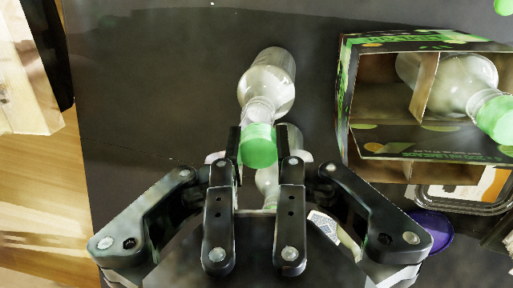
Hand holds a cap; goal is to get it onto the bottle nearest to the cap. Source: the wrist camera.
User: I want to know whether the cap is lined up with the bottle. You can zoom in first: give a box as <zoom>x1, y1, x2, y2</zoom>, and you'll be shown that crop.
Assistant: <zoom>220, 90, 320, 190</zoom>
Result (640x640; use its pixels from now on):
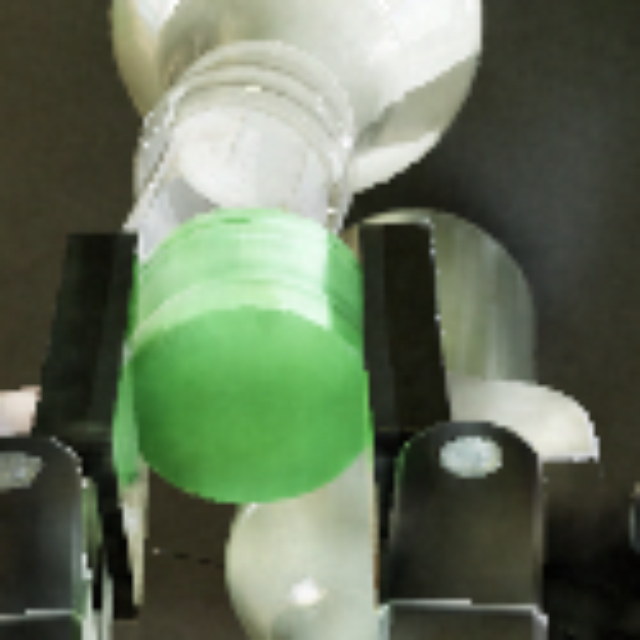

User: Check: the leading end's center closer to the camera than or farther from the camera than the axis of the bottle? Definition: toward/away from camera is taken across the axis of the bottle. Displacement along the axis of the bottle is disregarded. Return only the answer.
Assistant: Farther

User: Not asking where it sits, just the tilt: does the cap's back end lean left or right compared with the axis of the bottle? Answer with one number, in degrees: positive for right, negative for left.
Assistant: 9

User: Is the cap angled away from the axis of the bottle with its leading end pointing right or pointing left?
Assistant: Left

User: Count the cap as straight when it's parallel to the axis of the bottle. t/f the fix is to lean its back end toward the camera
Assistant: true

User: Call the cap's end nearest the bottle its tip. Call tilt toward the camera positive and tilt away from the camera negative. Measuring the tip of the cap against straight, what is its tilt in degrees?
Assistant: +6°
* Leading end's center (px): (250, 306)
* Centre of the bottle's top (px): (220, 242)
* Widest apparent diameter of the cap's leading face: 242 px
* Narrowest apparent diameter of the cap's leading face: 194 px
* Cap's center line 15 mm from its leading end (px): (249, 396)
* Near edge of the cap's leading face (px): (284, 209)
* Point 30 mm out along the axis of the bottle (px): (171, 386)
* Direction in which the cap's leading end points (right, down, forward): [0.01, -0.60, 0.80]
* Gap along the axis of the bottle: 0.0036 m
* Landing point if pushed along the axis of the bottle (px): (255, 291)
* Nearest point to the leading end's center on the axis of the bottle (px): (215, 257)
